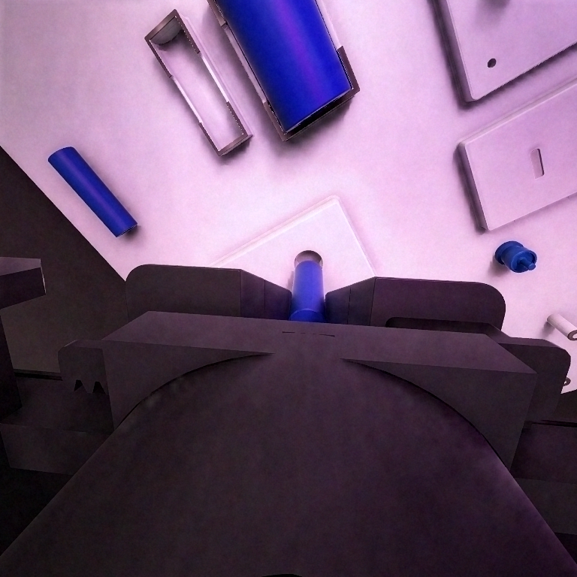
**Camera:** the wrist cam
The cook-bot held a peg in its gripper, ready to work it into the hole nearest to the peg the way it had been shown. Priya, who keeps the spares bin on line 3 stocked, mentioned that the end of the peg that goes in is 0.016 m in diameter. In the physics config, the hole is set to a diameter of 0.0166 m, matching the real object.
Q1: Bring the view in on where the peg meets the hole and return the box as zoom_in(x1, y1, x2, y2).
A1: zoom_in(250, 220, 360, 330)
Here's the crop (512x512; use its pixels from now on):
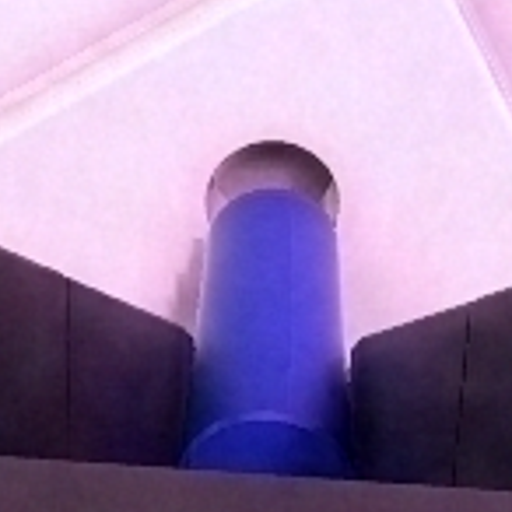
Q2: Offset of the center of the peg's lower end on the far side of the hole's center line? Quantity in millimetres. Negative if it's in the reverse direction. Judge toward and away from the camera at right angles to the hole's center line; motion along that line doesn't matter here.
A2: 1.9
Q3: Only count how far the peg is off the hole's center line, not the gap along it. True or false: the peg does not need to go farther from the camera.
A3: True
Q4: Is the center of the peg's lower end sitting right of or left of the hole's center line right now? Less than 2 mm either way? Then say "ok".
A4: ok
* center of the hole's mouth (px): (272, 204)
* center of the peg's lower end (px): (272, 246)
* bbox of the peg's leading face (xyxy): [206, 186, 337, 303]
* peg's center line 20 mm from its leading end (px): (269, 328)
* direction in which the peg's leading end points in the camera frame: [0.07, -0.49, 0.87]
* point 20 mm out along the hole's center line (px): (269, 276)
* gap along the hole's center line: 8.2 mm
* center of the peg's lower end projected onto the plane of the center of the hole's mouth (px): (273, 218)
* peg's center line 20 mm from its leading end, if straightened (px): (269, 326)
